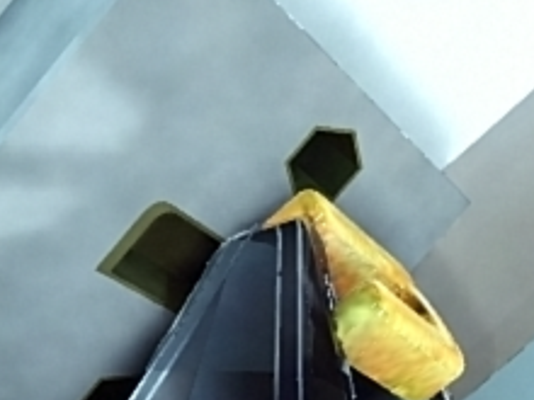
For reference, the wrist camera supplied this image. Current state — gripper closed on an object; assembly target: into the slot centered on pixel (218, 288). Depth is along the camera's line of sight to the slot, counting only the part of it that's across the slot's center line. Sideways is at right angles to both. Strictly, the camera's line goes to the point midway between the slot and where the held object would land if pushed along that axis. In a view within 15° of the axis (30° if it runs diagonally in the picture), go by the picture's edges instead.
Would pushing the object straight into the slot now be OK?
Not yet. Tilt the object's rear end 7° right and 7° towards the camera, pivoting on its leading end. Roll it 2° counterclockwise, as seen from its rear end. Shift the object 14.7 mm left. Then guide it straight in.

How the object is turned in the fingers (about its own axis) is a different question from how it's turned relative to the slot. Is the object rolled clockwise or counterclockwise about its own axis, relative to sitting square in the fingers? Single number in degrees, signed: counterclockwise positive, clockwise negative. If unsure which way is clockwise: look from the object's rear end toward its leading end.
0

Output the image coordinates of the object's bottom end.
[335, 242]

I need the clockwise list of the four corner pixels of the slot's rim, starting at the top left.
[165, 206], [311, 301], [262, 355], [108, 273]

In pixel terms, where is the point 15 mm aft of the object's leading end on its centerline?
[392, 329]

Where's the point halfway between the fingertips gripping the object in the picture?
[322, 280]

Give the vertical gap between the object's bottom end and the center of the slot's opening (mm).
6.7

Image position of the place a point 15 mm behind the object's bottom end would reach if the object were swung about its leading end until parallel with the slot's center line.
[401, 310]

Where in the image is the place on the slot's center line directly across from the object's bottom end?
[239, 317]
